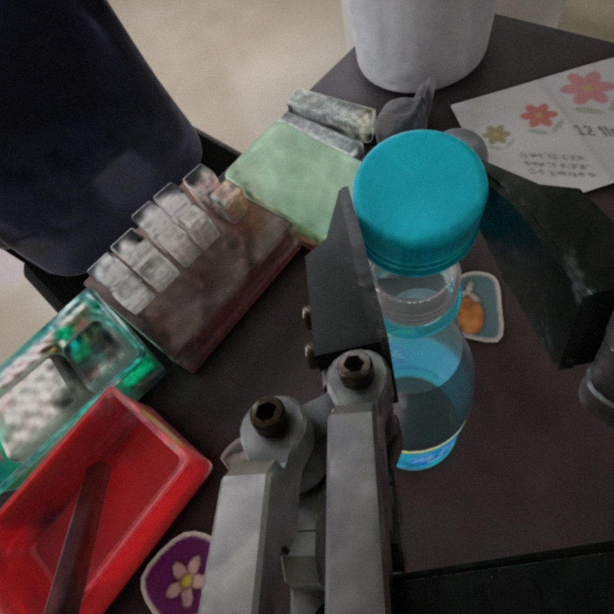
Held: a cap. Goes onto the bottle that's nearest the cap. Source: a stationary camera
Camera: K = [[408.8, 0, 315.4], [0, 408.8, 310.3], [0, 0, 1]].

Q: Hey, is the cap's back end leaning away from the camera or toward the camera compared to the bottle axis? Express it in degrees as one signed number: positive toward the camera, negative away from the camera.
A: 10
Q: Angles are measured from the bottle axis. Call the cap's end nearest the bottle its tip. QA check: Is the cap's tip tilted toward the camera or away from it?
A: The tip is tilted 10° away from the camera.
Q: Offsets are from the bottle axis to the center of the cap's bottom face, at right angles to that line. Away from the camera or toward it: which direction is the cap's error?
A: Away from the camera.
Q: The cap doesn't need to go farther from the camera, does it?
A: No, it doesn't.
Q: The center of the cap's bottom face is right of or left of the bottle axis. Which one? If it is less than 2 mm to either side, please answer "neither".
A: neither
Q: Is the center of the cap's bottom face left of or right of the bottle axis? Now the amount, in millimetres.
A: 0.2 mm right
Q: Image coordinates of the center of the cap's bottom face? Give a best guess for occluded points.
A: (414, 219)
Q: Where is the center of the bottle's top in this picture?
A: (411, 265)
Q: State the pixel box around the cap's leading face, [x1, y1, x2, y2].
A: [352, 165, 479, 278]
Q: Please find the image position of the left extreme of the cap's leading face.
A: (352, 219)
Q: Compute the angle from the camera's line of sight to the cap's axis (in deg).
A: 27
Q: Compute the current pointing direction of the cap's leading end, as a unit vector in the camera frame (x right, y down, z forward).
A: [0.17, 0.25, 0.95]
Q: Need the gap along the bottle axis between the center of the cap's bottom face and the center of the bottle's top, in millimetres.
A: 7.9
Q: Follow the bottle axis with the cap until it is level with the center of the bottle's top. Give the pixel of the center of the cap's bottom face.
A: (413, 237)
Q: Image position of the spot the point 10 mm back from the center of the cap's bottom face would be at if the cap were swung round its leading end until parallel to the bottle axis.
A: (415, 193)
